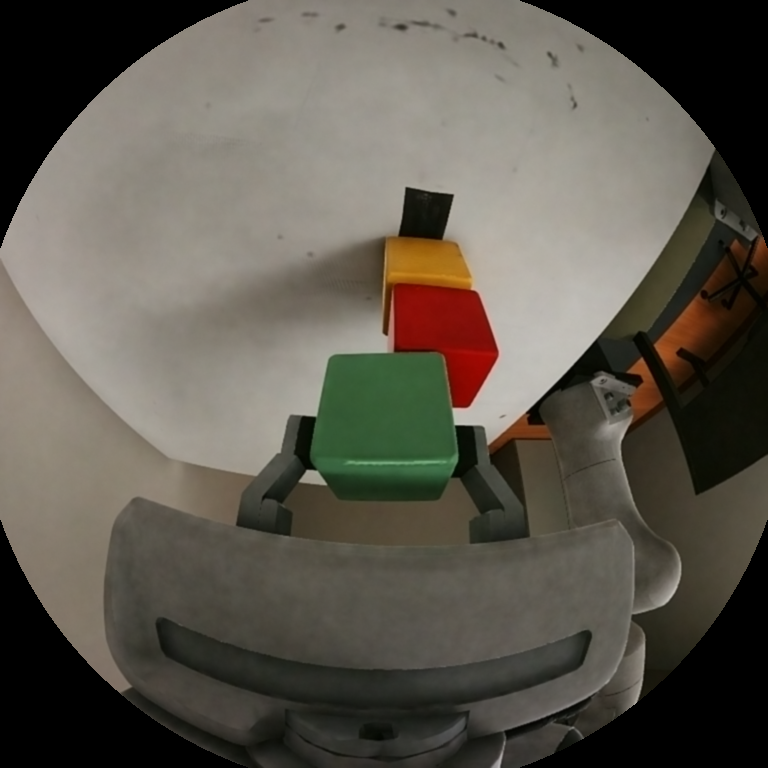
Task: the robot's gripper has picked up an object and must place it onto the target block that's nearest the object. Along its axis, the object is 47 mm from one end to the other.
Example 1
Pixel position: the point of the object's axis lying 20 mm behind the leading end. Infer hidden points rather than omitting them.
(387, 424)

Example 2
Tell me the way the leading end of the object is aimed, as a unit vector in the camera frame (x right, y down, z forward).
[0.02, -0.78, 0.63]

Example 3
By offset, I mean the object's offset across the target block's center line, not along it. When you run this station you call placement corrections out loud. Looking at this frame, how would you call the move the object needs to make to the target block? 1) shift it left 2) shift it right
2

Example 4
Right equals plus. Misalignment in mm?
-23.9 mm

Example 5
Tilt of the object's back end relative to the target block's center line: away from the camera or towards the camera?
Towards

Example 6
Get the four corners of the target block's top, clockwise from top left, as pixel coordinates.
(393, 347), (501, 354), (469, 409), (386, 407)

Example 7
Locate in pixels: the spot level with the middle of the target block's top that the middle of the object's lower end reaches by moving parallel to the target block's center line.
(388, 383)

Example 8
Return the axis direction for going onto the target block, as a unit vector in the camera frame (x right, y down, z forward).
[0.01, -0.82, 0.57]

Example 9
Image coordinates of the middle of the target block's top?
(438, 383)

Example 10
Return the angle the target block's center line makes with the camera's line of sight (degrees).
56

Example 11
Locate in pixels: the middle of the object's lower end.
(388, 387)

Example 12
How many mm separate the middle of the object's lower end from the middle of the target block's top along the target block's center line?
2.3 mm

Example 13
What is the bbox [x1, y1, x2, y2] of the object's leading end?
[328, 350, 444, 415]

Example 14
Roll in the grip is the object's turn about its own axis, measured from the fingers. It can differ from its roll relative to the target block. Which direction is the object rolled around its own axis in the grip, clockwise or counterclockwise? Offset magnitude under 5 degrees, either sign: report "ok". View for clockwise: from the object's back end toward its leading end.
Counterclockwise

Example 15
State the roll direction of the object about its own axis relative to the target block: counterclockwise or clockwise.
Counterclockwise

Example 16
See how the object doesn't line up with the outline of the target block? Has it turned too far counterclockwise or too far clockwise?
counterclockwise

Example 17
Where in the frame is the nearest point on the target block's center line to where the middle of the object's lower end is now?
(439, 387)

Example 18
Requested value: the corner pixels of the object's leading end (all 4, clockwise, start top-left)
(328, 352), (444, 350), (433, 414), (346, 415)
